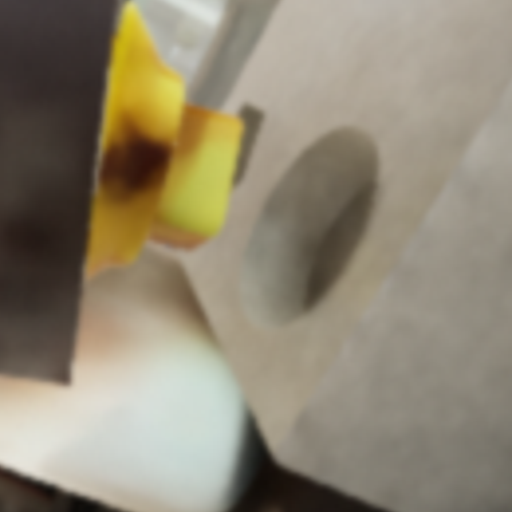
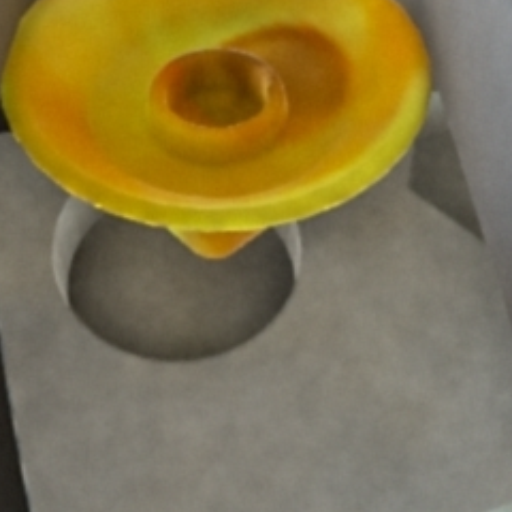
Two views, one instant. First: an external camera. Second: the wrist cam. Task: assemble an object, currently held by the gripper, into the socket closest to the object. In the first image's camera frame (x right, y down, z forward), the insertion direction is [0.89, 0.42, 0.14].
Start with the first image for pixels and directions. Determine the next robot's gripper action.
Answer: Tilt the object's back end 11° toward the top of the picture and 5° toward the viewer, pivoting on its leading end. Shift the object 5 mm toward the viewer. Then guide it straight in.
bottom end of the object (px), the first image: (216, 188)
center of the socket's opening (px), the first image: (300, 225)
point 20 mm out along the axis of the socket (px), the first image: (152, 152)
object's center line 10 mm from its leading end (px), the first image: (139, 167)
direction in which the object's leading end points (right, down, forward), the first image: [0.96, 0.26, 0.05]
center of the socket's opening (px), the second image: (175, 246)
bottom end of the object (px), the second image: (217, 184)
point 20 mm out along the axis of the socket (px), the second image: (163, 149)
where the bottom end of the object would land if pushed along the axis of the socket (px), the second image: (219, 228)
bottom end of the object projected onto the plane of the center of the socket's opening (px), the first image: (282, 221)
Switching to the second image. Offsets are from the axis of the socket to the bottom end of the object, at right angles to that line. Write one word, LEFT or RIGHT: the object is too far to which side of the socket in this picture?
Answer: RIGHT
